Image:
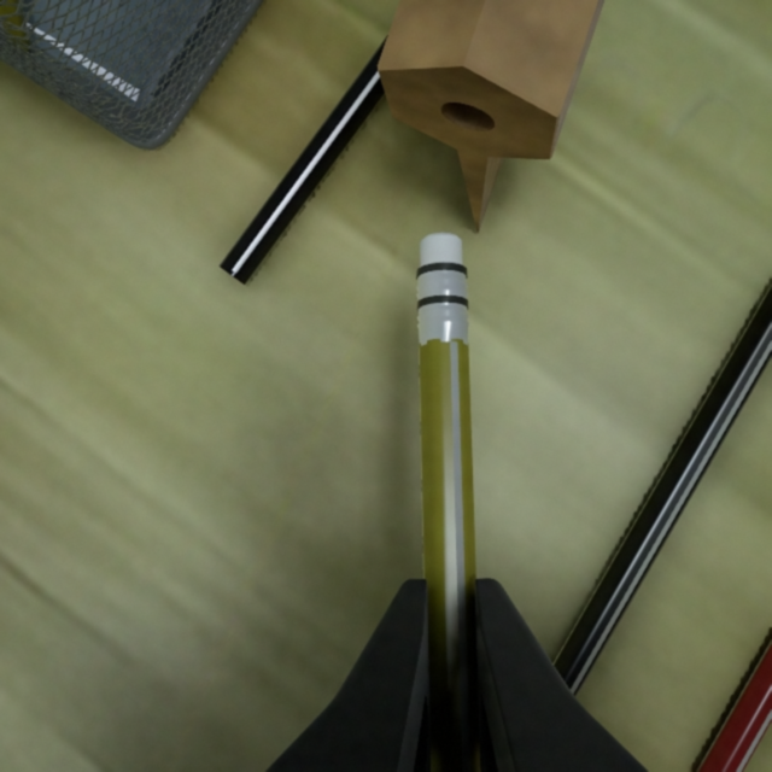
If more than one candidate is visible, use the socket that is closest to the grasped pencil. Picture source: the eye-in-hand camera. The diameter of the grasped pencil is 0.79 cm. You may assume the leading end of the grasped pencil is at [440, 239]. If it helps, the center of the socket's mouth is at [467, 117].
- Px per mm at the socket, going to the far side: 2.7
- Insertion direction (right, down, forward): [0.32, -0.95, 0.03]
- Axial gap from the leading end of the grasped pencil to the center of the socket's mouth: 17.8 mm
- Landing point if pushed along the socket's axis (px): [476, 133]
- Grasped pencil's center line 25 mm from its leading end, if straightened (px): [389, 389]
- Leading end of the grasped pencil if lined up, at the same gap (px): [430, 227]

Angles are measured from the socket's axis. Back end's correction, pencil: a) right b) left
b

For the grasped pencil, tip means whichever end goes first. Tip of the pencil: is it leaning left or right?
Left.

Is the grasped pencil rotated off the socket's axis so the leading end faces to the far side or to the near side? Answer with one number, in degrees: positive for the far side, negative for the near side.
+9.0

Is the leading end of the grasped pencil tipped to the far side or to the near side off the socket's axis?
Far side

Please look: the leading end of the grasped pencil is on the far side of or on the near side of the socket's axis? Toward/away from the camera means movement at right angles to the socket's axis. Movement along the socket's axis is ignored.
Far side

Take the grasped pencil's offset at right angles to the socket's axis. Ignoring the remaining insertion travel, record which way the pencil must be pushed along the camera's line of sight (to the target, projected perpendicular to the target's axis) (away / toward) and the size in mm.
Toward, 4.7 mm

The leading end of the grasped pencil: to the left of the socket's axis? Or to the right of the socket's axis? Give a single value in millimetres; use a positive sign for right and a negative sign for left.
+2.2
